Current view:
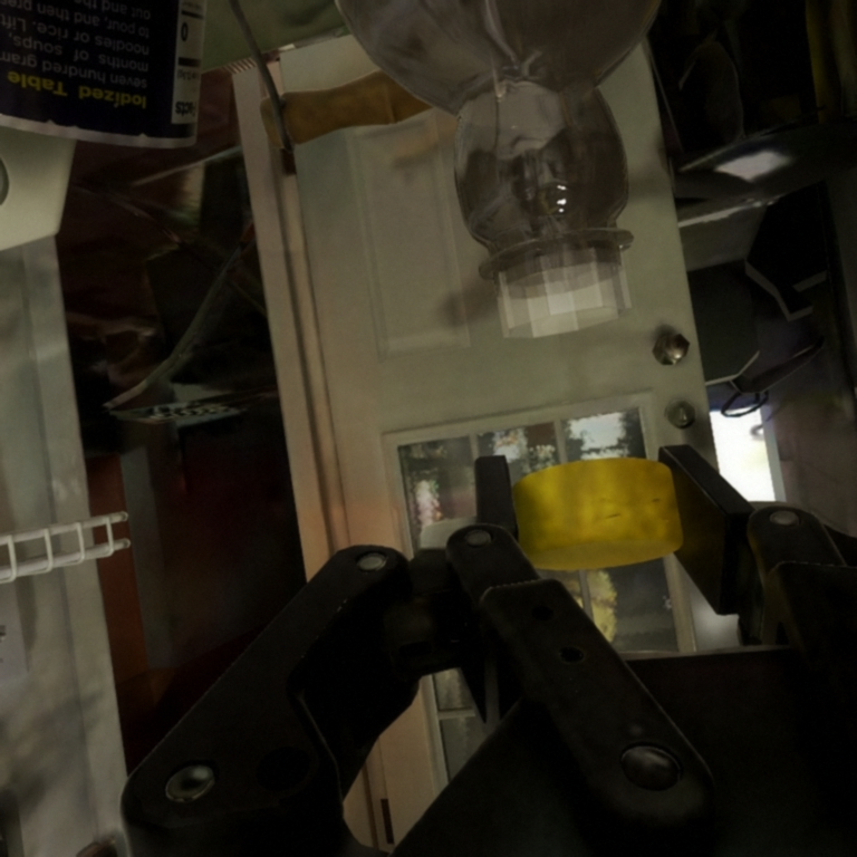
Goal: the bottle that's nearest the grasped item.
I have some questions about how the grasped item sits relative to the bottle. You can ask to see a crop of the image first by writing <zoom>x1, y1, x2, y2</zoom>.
<zoom>420, 240, 820, 640</zoom>
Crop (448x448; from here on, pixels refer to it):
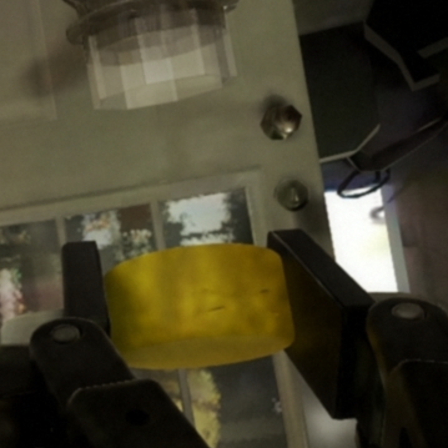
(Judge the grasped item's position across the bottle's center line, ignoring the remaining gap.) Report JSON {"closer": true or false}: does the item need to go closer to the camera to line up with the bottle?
{"closer": false}
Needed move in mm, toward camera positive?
-2 mm
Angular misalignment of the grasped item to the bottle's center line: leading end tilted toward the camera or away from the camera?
Away
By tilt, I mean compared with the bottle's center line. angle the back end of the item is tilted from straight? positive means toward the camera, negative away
+19°
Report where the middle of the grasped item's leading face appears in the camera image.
(190, 271)
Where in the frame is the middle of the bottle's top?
(163, 94)
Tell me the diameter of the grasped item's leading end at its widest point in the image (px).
179 px
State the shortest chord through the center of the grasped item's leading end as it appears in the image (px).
48 px
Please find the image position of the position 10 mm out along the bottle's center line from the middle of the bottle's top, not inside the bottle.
(171, 143)
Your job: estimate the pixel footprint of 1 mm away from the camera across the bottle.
0.8
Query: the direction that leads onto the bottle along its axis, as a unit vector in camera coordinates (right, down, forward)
[-0.15, -0.99, 0.05]
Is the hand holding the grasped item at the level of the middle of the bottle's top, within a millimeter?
No
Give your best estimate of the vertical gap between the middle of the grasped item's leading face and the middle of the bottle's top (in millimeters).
36 mm
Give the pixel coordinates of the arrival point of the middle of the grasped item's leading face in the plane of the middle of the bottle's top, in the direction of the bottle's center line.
(160, 92)
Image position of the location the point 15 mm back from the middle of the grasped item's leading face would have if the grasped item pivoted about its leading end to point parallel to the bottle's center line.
(203, 347)
